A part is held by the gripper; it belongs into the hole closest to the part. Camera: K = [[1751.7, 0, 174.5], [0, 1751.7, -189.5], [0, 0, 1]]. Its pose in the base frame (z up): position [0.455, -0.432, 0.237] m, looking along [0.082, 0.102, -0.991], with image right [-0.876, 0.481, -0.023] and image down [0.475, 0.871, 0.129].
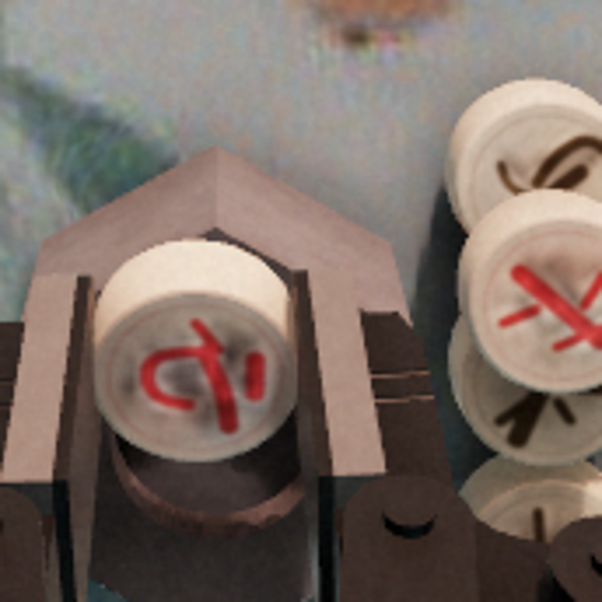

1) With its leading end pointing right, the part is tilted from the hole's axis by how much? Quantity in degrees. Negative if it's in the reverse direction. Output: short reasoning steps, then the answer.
Leading end at (195, 324)
10 mm back along its center line: (195, 377)
If it were straight, that would be at (194, 361)
The difference has a component of 1.0 px right
At about 8.73 px/mm, that's 1.0 / 8.73 = 0.1 mm
Its back end leans asin(0.1 / 10) = 1° that way, so its leading end points left
Answer: -1
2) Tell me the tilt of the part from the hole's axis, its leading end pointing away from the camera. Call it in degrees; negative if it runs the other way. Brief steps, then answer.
Leading end at (195, 324)
10 mm back along its center line: (195, 377)
If it were straight, that would be at (194, 361)
The difference has a component of 17.6 px away from the camera
At about 8.29 px/mm, that's 17.6 / 8.29 = 2.1 mm
Its back end leans asin(2.1 / 10) = 12° that way, so its leading end points toward the camera
Answer: -12
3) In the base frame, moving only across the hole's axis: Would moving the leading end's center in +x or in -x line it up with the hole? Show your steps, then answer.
Move right ≈ 2.6 mm, along [-0.87, 0.49, 0.00]
Move away from the camera ≈ 17.3 mm, along [0.49, 0.87, 0.00]
x: 2.6 × -0.87 + 17.3 × 0.49 = 6.2 mm
Answer: +x
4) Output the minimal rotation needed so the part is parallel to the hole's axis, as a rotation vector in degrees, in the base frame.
[11, -5, 0]
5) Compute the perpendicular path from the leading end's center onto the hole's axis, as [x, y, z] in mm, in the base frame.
[6.2, 16.4, 0.0]
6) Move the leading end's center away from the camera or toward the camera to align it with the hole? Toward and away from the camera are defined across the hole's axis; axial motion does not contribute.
Away
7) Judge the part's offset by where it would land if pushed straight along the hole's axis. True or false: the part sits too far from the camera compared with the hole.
False
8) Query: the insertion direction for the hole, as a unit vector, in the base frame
[0.00, 0.00, -1.00]
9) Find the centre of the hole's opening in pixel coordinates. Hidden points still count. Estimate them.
(215, 440)
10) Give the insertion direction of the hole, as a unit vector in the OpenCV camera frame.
[0.02, -0.13, 0.99]
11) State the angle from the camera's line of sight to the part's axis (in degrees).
36 degrees
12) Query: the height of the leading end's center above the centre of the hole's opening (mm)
5.1 mm
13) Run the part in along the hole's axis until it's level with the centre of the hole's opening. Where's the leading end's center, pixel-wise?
(195, 307)
